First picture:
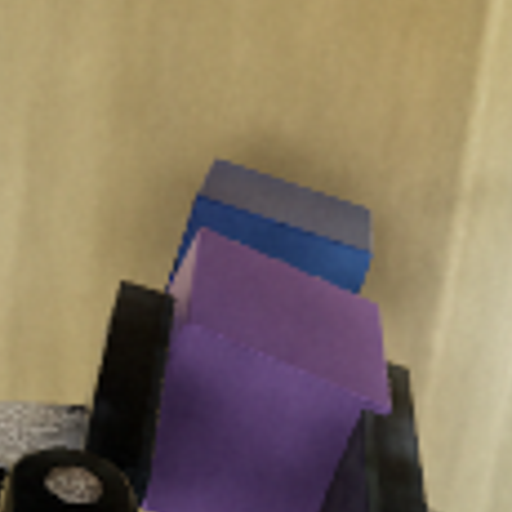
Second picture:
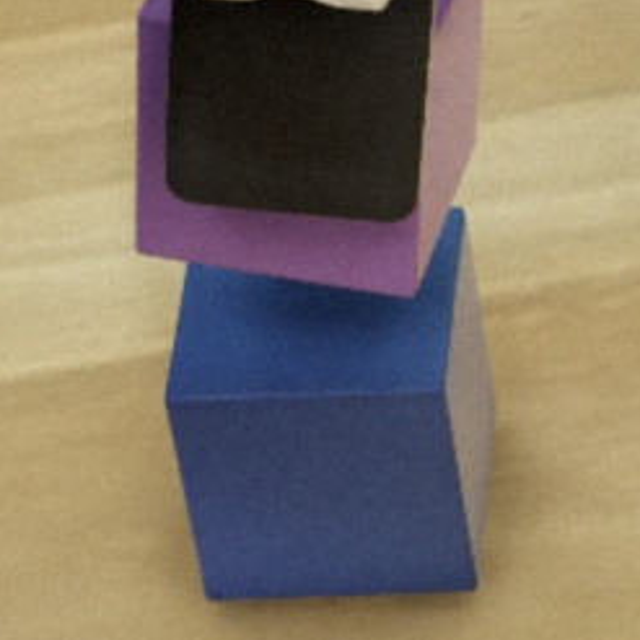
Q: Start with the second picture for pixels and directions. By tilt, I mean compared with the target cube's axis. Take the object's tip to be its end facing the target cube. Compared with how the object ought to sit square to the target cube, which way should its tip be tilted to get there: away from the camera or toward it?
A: Away from the camera
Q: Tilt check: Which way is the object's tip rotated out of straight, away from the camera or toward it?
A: The tip is rotated 3.9° toward the camera.
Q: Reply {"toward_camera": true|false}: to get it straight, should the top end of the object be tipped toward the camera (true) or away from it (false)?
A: {"toward_camera": true}
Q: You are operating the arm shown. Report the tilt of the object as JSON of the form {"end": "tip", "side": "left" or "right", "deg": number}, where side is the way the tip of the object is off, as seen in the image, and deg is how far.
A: {"end": "tip", "side": "left", "deg": 10.0}
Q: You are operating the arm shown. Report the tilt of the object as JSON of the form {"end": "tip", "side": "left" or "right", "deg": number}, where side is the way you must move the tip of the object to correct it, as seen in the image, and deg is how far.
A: {"end": "tip", "side": "right", "deg": 10.0}
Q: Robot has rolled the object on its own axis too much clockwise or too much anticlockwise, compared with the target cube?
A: clockwise
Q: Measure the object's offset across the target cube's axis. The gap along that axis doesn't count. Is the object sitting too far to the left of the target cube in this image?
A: No
